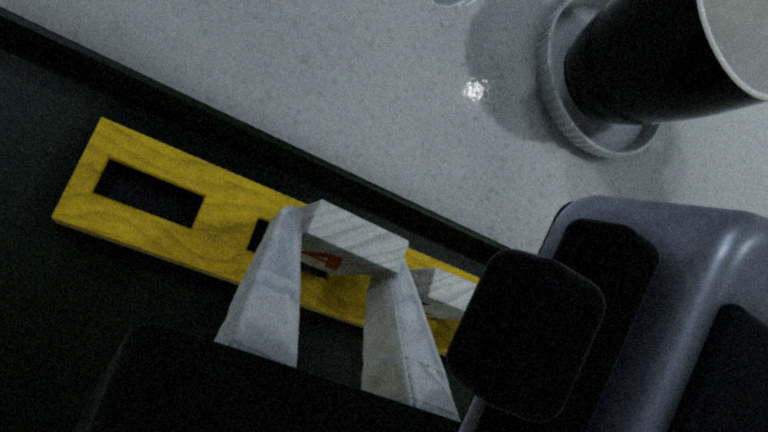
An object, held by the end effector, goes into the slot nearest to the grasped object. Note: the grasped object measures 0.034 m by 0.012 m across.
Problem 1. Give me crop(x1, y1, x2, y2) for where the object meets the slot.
crop(140, 140, 360, 360)
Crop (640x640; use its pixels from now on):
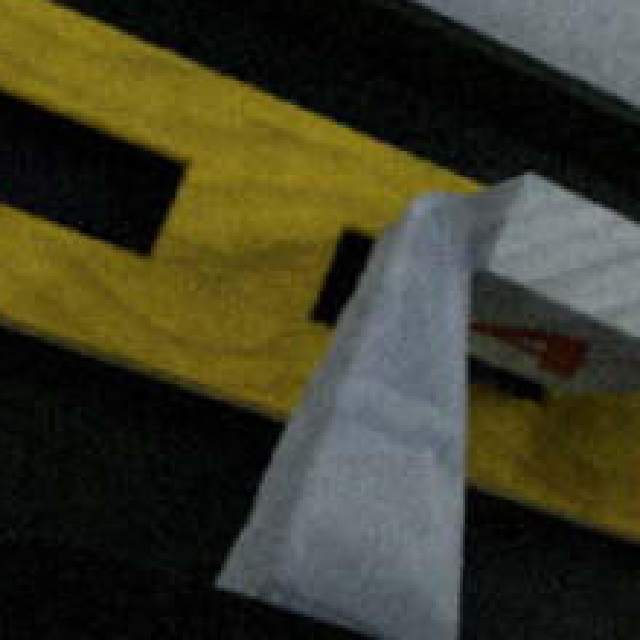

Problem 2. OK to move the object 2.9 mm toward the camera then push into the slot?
Yes. It's already straight, so go ahead.

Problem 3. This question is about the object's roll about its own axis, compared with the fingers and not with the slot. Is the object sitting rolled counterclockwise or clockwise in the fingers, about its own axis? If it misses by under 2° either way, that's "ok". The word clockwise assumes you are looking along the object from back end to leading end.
ok

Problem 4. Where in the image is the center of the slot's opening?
[446, 317]

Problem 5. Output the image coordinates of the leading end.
[475, 311]

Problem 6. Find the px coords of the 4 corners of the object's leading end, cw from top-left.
[381, 223], [594, 318], [565, 395], [348, 304]

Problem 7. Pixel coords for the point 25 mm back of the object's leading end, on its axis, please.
[540, 300]

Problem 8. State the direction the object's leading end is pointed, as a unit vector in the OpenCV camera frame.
[-0.46, 0.11, 0.88]

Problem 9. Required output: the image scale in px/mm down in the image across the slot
7.0

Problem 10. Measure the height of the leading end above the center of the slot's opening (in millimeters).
4.3

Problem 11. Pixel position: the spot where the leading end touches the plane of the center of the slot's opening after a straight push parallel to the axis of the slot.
[466, 313]
